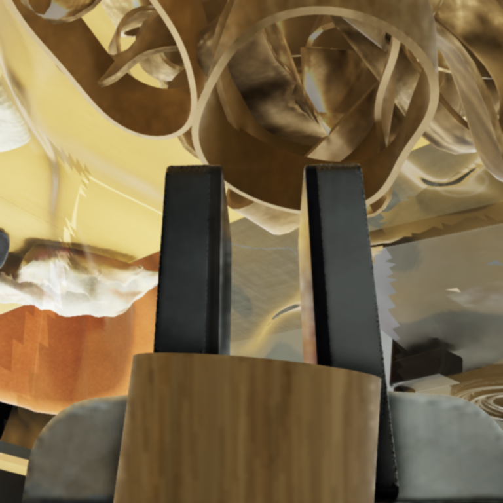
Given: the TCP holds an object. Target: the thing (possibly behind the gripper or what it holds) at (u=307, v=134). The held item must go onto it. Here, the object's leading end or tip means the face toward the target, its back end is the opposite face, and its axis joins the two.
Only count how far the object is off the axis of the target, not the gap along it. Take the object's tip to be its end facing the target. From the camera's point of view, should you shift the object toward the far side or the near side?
The far side
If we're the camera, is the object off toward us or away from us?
toward us
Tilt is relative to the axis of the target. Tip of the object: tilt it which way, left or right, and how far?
8° to the right
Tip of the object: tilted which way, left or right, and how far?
8° to the left
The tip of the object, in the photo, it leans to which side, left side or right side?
left
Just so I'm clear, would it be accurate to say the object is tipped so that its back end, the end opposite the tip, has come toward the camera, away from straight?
No
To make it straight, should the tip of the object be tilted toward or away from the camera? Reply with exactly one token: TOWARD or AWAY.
AWAY
